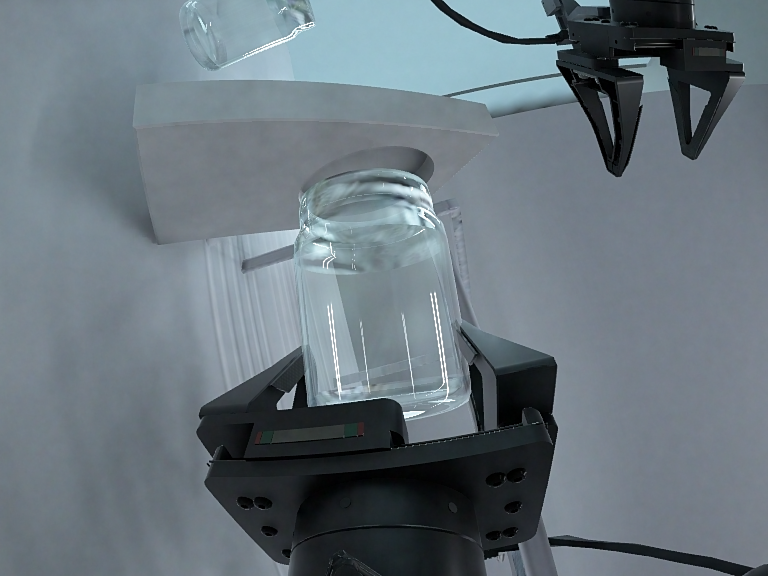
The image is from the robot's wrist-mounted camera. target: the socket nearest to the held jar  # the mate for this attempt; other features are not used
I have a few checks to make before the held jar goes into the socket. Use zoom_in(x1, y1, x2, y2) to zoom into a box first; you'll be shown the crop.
zoom_in(100, 50, 530, 480)
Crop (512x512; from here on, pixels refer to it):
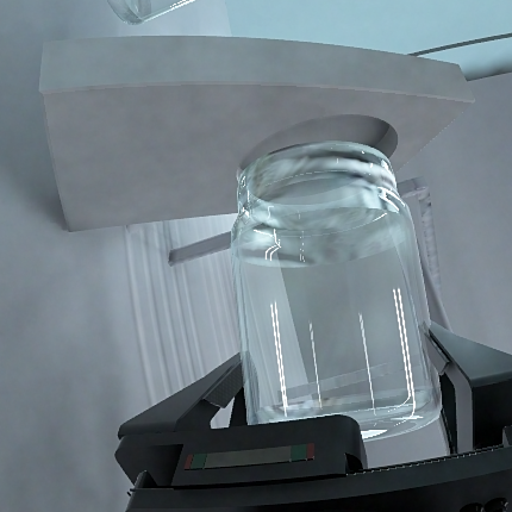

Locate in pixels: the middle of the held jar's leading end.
(314, 178)

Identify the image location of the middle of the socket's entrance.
(318, 161)

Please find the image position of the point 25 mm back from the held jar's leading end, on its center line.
(321, 230)

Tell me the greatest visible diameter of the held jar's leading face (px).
154

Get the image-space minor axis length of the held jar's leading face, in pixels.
65

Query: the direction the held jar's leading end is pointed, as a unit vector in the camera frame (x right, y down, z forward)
[-0.13, -0.97, 0.21]

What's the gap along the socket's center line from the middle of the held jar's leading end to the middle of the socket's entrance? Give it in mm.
4.0 mm

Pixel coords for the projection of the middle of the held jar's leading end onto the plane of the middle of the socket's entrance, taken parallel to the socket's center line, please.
(312, 170)

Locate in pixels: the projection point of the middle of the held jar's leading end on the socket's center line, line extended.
(320, 169)

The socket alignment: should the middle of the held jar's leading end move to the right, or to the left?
right

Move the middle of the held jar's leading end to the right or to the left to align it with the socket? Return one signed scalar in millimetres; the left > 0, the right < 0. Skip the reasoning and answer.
-3.6

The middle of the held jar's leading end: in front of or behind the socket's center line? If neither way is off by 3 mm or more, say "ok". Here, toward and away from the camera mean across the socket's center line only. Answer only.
behind

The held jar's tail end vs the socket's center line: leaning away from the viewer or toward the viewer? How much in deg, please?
1 degree toward

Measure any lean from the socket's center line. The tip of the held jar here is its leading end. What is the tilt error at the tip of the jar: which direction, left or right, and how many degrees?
Right, 7°

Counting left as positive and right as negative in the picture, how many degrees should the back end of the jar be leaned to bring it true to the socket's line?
-7°
